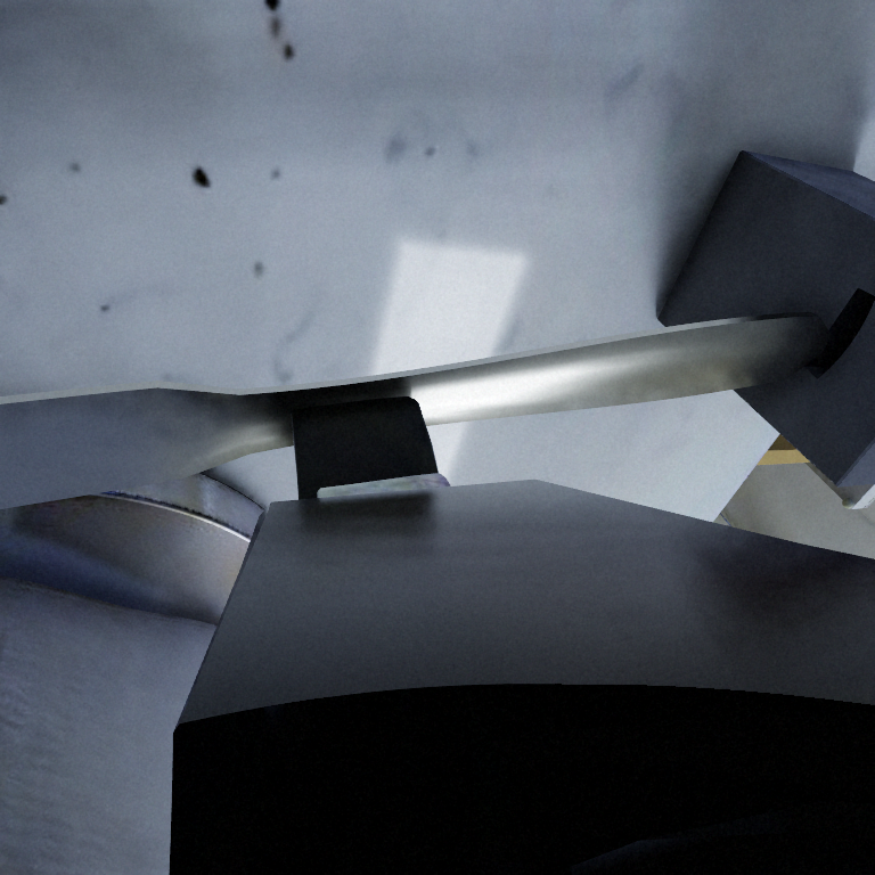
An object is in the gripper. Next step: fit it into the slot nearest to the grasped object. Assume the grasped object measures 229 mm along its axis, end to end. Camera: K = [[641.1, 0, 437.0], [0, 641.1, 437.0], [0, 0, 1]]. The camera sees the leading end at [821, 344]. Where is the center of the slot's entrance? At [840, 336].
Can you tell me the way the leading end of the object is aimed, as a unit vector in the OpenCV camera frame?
[0.95, -0.15, 0.27]

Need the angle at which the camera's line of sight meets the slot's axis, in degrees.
36°

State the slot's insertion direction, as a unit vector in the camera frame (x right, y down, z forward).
[0.92, -0.03, 0.38]

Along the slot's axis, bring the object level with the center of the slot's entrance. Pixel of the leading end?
[832, 344]

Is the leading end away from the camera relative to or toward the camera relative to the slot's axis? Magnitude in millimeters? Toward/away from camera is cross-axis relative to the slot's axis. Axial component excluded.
away, 1.4 mm

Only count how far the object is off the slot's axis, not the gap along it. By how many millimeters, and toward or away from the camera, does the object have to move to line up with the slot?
1.4 mm toward the camera.

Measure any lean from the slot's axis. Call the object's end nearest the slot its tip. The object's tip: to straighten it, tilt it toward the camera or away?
Away, by 5°.

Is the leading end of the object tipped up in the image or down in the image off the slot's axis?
up

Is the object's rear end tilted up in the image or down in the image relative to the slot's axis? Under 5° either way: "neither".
down
